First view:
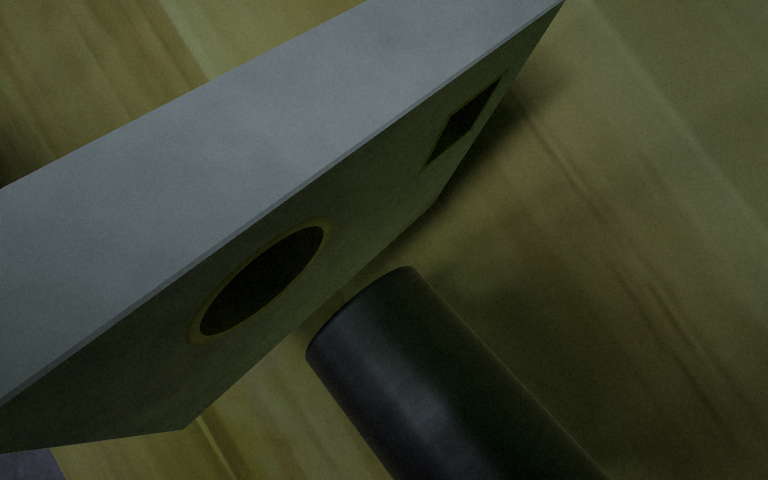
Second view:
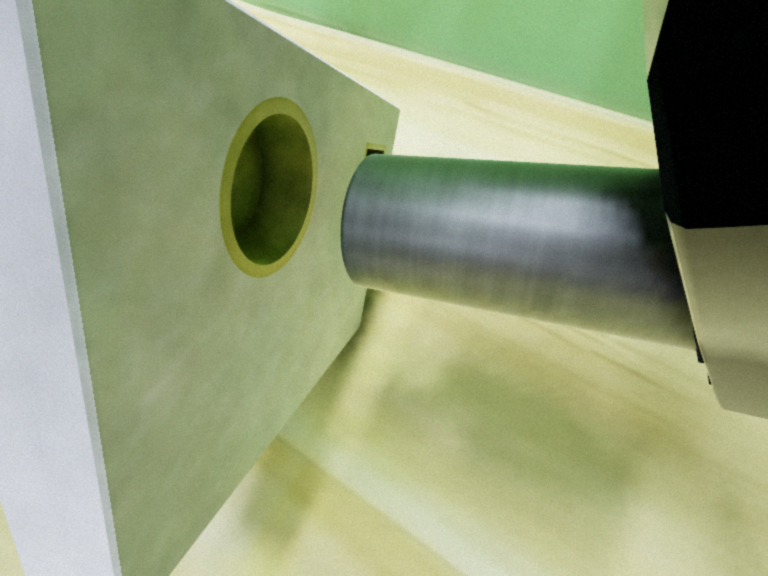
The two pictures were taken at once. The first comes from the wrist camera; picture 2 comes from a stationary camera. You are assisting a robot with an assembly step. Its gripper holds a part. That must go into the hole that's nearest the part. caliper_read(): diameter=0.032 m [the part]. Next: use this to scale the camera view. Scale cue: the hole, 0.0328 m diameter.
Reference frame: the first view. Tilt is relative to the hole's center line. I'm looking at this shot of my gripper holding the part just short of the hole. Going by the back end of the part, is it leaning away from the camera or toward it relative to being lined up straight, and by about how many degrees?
Toward the camera, 9°
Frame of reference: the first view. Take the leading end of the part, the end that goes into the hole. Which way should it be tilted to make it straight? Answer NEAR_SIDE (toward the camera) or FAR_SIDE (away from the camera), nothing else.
NEAR_SIDE
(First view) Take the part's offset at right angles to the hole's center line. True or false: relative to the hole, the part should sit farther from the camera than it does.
False
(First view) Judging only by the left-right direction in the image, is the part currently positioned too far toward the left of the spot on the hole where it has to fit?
No
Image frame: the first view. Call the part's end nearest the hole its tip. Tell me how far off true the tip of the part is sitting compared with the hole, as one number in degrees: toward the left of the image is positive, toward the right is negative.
-5°
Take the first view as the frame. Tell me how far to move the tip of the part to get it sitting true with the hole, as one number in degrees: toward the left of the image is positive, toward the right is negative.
5°
